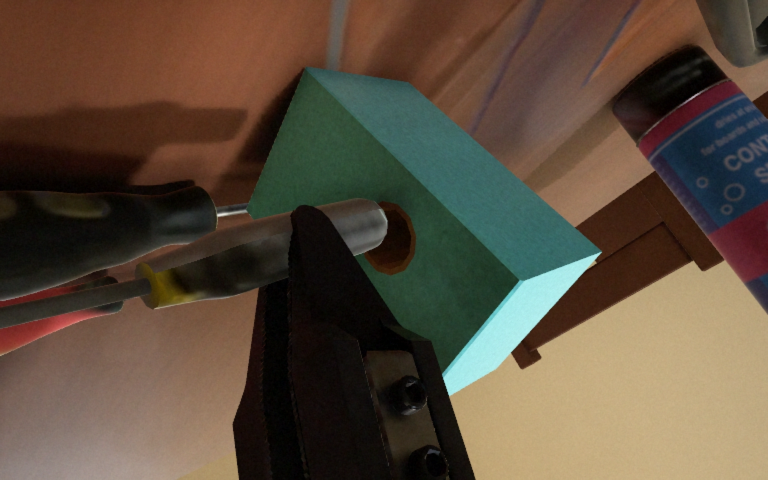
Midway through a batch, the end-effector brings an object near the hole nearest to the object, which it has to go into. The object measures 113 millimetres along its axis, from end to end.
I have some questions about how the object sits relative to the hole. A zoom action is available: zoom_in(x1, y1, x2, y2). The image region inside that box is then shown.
zoom_in(200, 100, 480, 380)
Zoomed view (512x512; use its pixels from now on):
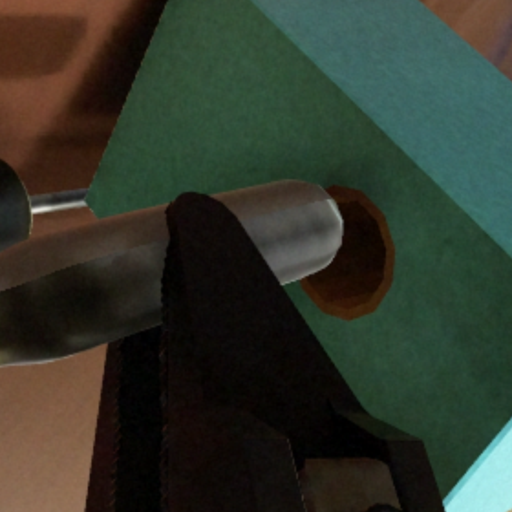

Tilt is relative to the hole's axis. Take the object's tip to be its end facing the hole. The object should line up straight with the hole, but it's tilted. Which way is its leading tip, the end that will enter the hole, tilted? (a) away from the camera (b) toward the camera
a

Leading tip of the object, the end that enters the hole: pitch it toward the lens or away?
Toward the lens

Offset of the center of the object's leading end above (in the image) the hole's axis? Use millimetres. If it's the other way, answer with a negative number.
4.4

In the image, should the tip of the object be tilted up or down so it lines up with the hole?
down

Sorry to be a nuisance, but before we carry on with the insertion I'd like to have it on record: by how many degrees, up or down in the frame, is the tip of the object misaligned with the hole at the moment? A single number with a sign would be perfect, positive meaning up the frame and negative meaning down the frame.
+4°

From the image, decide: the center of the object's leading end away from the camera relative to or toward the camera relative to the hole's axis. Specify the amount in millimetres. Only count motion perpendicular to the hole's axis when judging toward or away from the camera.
Toward, 0.8 mm
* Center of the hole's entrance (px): (341, 253)
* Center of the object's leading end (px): (315, 223)
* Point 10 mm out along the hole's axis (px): (289, 262)
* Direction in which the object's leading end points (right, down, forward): [0.62, -0.19, 0.76]
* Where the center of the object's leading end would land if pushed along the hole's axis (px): (340, 219)
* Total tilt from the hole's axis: 5 deg
